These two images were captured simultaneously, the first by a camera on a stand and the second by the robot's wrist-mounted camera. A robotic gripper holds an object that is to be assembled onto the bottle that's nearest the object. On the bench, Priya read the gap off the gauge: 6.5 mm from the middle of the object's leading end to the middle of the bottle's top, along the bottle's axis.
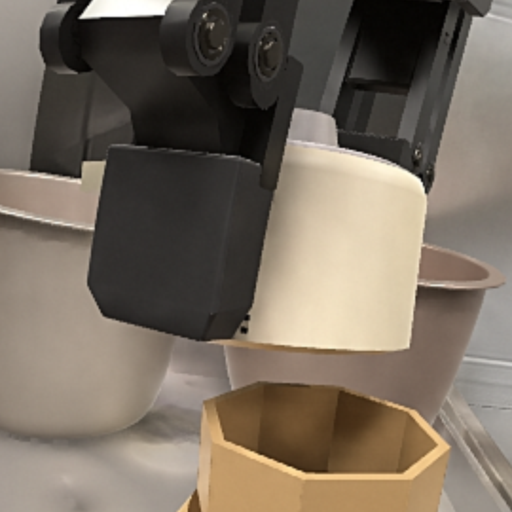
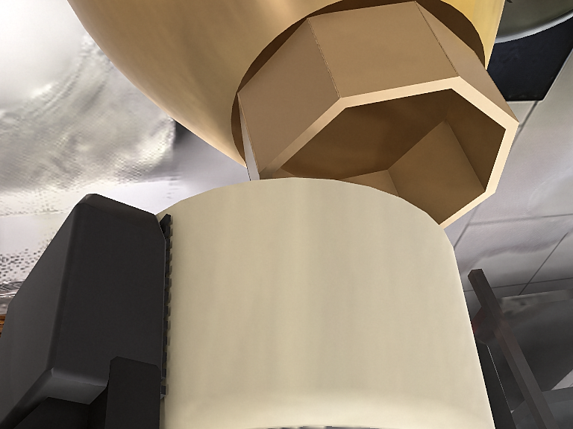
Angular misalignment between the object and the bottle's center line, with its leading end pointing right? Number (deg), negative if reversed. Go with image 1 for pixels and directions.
2
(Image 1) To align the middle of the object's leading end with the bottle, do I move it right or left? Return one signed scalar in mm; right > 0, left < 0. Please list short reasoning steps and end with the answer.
Leading end at (274, 340), bottle at (324, 424)
Gap along the axis ≈ 6.5 mm
Pushed straight on, it lands at (268, 384)
Its miss has a component of 61.0 px left
Scale that way ≈ 7.59 px/mm
Offset = 61.0 / 7.59 = 8.0 mm
=> 8.0
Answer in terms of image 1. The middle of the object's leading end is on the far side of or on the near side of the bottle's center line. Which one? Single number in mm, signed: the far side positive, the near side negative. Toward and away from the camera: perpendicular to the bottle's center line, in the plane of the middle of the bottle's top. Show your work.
Image 1: leading end at (274, 340), bottle at (324, 424)
Image 2: leading end at (286, 276), bottle at (387, 183)
Let g be the gap along the axis, d the offset away from image 1's camera, and s the offset to the right in image 1
s ≈ -8.0 mm
In image 1 it looks 10.2 mm out along the axis: 0.93 g + 0.37 d + 0.02 s = 10.2
In image 2 it looks -14.3 mm across the axis (right is positive): -0.83 d + 0.55 s = -14.3
Solving: g = 6.4 mm, d = 11.9 mm
=> 11.9
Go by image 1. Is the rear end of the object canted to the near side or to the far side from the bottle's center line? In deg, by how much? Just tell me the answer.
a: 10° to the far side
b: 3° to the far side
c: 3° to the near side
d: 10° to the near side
a
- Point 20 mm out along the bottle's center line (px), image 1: (350, 264)
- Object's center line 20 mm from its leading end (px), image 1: (293, 193)
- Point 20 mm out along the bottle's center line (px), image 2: (451, 337)
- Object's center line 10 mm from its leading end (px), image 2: (290, 358)
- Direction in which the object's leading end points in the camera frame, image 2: [-0.04, -0.79, 0.62]
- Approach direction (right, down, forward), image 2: [-0.22, -0.77, 0.60]
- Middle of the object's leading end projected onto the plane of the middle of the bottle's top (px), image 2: (274, 231)
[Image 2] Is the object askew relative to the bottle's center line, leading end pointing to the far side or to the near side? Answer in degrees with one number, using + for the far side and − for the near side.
3
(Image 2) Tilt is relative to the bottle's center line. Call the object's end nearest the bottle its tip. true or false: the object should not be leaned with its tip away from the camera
true
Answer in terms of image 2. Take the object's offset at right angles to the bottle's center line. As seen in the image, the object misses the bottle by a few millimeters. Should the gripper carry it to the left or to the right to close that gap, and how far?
To the right, 14.2 mm
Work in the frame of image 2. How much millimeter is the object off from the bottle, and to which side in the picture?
14.2 mm to the left
